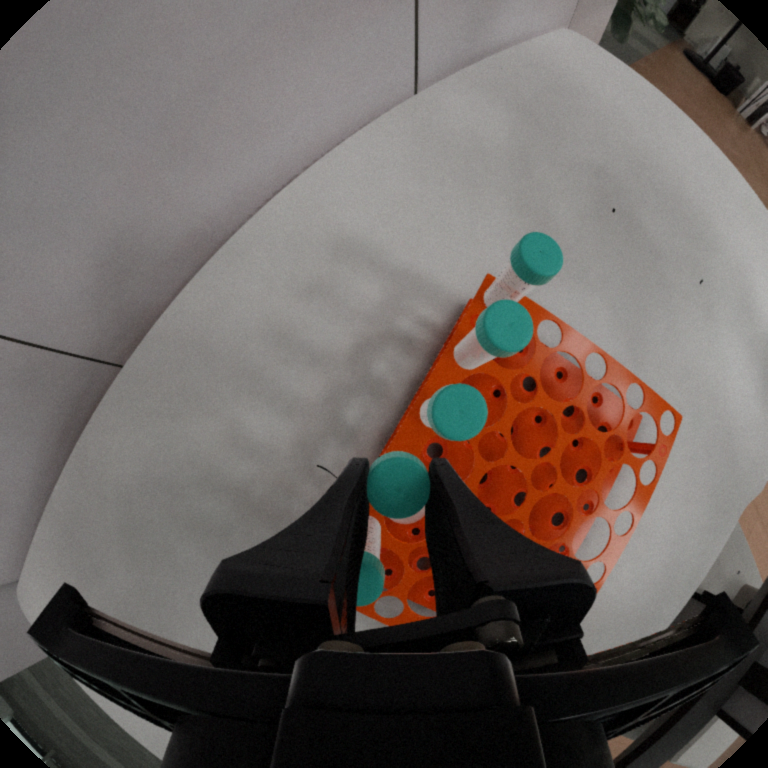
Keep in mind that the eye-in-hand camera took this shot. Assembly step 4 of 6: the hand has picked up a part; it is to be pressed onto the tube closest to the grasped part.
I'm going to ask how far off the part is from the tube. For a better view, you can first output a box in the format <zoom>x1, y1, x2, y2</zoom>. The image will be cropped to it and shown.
<zoom>320, 410, 480, 570</zoom>
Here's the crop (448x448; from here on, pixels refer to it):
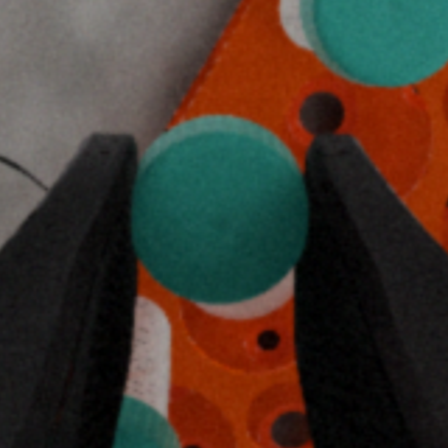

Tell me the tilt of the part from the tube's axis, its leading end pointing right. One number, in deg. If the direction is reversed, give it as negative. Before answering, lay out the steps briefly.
Leading end at (217, 200)
10 mm back along its center line: (219, 221)
If it were straight, that would be at (220, 217)
The difference has a component of 1.4 px left
At about 9.03 px/mm, that's 1.4 / 9.03 = 0.2 mm
Its tail end leans asin(0.2 / 10) = 1° that way, so its leading end points right
So: +1

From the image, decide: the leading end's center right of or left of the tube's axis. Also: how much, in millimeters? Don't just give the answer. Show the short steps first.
Leading end at (217, 200), tube at (240, 256)
Gap along the axis ≈ 3.0 mm
Pushed straight on, it lands at (217, 196)
Its miss has a component of 24.0 px left
Scale that way ≈ 8.05 px/mm
Offset = 24.0 / 8.05 = 3.0 mm
So: Left, 3.0 mm

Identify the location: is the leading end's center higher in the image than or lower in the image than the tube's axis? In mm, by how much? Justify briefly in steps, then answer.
Leading end at (217, 200), tube at (240, 256)
Gap along the axis ≈ 3.0 mm
Pushed straight on, it lands at (217, 196)
Its miss has a component of 60.6 px up in the image
Scale that way ≈ 7.74 px/mm
Offset = 60.6 / 7.74 = 7.8 mm
So: Higher, 7.8 mm

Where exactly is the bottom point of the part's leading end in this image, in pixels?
(217, 283)

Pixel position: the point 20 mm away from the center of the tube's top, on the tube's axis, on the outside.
(250, 302)

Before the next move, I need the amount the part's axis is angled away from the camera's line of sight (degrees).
13 degrees

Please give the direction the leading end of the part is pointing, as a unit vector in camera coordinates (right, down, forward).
[0.02, 0.05, 1.00]
